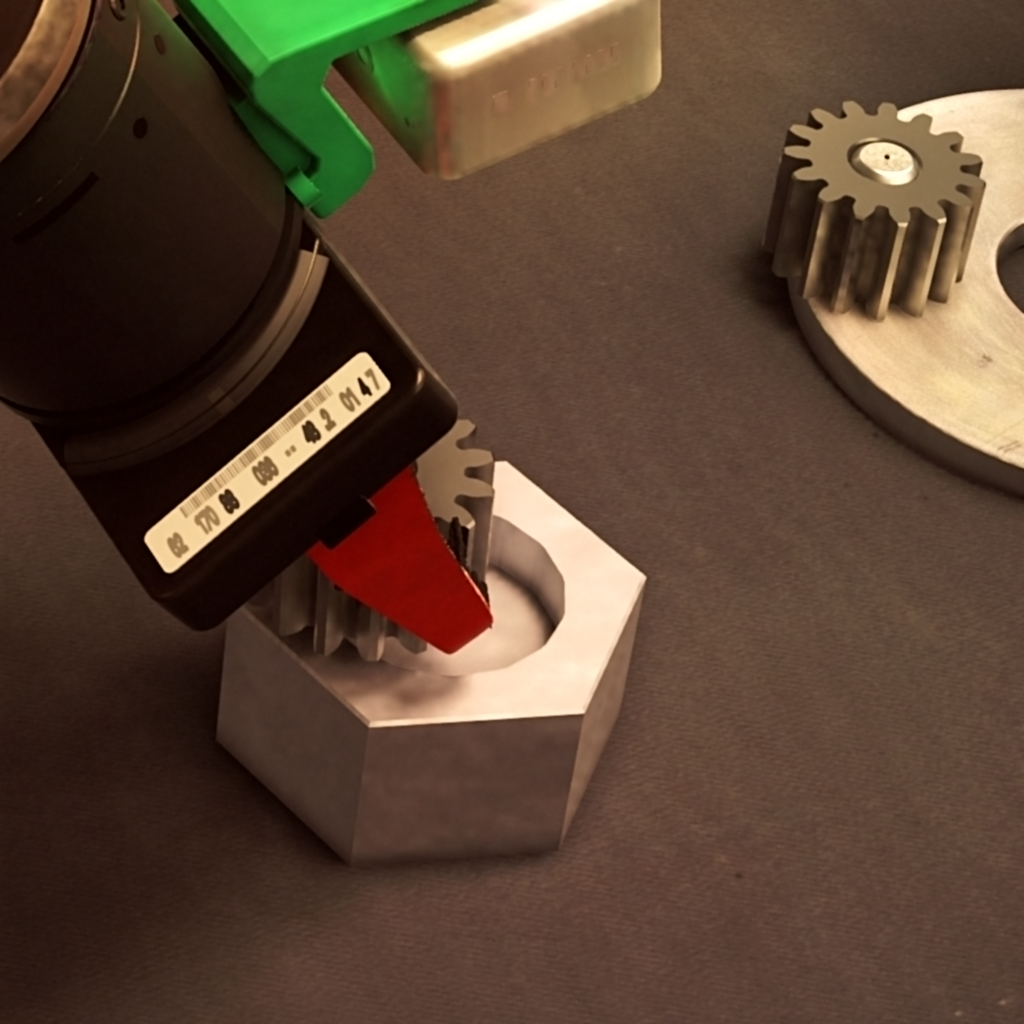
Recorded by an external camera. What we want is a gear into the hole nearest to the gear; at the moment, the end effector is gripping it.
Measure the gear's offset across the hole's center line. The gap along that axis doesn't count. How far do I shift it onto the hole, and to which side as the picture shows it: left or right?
13.7 mm to the right

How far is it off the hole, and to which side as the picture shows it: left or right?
13.7 mm to the left

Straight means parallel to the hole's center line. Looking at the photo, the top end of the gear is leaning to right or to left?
left

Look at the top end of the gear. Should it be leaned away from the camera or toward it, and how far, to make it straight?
Away from the camera, 2 degrees

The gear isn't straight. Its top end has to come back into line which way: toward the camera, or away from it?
away

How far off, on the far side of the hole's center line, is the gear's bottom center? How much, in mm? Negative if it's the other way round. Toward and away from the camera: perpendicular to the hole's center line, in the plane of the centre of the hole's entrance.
-4.7

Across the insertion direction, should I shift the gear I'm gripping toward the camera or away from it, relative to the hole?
I should shift it away from the camera.

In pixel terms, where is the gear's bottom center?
[362, 573]

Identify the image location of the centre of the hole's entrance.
[440, 586]

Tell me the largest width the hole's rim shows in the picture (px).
253

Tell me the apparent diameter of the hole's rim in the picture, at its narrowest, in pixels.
170

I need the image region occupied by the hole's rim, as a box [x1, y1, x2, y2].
[314, 501, 565, 674]

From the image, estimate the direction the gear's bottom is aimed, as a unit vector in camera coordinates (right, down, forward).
[-0.08, 0.72, 0.69]

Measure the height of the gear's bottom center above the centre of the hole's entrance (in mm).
4.9

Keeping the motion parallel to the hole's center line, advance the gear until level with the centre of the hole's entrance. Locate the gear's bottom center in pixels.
[360, 593]
